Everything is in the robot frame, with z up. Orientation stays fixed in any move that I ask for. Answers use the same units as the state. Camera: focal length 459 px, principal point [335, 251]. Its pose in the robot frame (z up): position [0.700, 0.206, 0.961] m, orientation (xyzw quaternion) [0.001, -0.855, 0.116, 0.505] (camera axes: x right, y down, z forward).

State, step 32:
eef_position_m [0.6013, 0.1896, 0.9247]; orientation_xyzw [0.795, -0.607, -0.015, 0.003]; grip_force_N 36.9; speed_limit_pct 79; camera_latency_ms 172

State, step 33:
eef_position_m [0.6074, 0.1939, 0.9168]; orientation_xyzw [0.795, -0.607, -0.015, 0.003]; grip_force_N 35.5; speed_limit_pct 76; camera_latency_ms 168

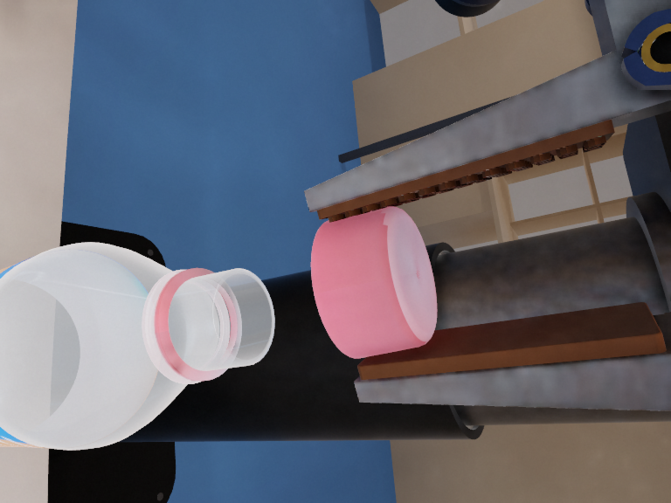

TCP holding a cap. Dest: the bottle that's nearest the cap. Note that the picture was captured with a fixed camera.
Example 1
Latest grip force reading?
35.5 N
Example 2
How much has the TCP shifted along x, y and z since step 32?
[0.0061, 0.0043, -0.0079]
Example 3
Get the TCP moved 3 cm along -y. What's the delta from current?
[0.0000, -0.0300, 0.0000]
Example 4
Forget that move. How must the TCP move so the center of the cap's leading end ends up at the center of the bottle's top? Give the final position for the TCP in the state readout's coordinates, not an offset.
[0.6034, 0.1959, 0.8836]
